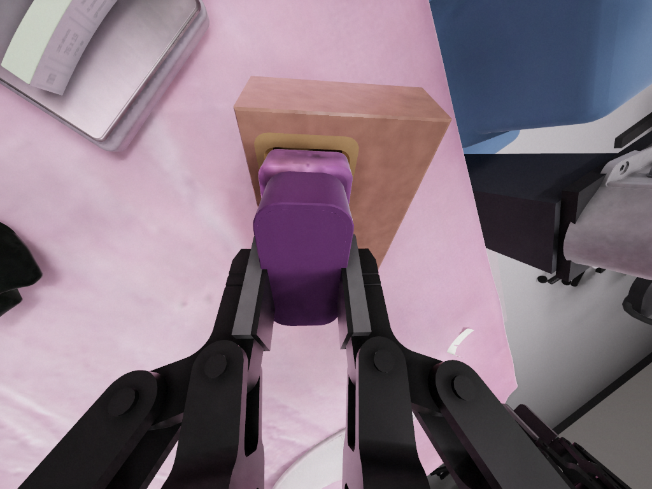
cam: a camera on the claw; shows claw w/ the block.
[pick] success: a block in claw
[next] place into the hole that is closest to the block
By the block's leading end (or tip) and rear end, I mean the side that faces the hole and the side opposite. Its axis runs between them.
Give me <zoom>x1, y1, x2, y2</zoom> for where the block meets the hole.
<zoom>140, 30, 470, 360</zoom>
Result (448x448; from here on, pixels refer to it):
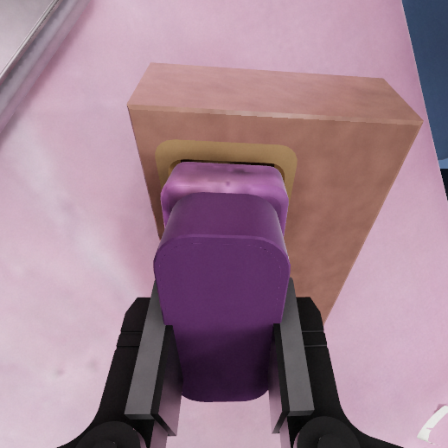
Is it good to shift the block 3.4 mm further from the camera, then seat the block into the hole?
Not yet. Swing the block's rear end 12 degrees further from the camera, pivoting on its leading end. Then make that move, and push it straight in.
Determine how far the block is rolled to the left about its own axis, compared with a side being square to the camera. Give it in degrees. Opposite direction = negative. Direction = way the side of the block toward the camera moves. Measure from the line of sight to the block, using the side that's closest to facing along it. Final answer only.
1
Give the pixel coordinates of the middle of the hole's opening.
(227, 244)
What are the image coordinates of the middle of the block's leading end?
(227, 254)
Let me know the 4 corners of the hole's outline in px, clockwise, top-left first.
(165, 158), (287, 163), (265, 296), (189, 296)
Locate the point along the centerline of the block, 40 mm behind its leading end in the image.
(225, 340)
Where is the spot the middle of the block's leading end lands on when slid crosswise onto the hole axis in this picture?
(227, 260)
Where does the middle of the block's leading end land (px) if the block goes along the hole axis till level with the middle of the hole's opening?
(227, 237)
